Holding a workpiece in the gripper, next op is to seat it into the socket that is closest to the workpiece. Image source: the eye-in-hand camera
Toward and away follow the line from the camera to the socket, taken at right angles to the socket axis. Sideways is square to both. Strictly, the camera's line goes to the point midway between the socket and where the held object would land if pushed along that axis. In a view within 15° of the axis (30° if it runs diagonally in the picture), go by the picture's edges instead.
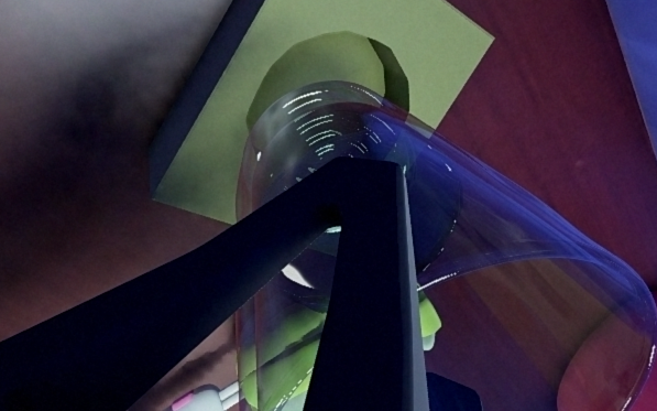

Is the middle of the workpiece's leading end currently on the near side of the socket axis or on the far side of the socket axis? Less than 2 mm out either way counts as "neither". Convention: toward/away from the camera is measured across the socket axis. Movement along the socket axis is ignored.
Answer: far side
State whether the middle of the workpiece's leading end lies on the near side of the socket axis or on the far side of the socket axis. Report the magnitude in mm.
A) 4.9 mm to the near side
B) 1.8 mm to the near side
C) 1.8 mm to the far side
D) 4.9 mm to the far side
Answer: D
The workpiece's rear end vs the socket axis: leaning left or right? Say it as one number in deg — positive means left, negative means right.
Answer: 6
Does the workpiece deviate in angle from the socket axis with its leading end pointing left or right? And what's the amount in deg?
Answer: 6° right
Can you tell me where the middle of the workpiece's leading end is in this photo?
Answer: x=322, y=153
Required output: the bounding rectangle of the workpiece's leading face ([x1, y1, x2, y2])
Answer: [242, 79, 396, 218]
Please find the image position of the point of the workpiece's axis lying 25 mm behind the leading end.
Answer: x=345, y=195
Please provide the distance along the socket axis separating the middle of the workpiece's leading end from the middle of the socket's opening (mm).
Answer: 6.6
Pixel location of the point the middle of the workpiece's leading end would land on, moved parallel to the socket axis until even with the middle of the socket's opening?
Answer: x=315, y=144
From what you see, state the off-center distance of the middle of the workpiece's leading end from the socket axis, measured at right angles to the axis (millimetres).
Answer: 13.7
